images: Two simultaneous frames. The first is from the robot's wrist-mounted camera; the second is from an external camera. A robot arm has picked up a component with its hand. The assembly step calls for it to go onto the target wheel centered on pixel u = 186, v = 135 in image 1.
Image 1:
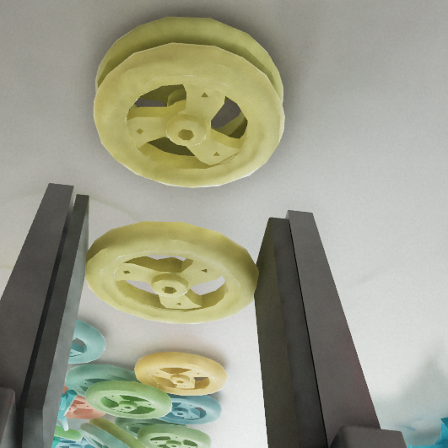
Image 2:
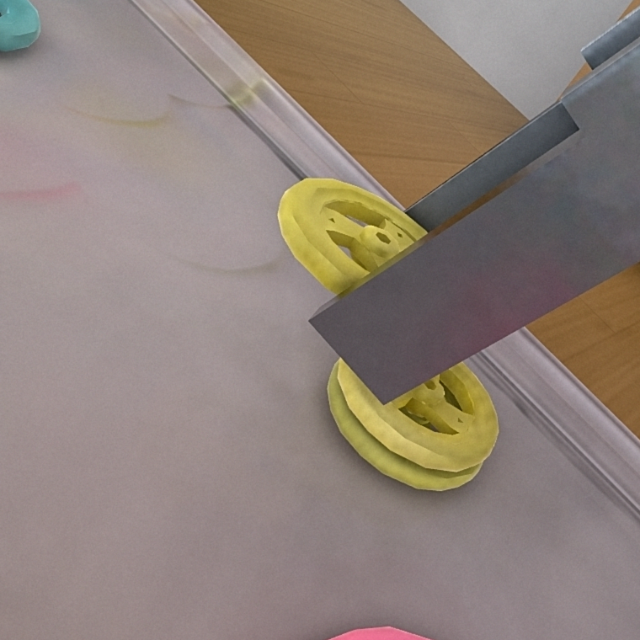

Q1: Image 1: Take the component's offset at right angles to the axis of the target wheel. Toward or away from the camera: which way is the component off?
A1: Away from the camera
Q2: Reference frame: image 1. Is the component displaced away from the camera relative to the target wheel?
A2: Yes
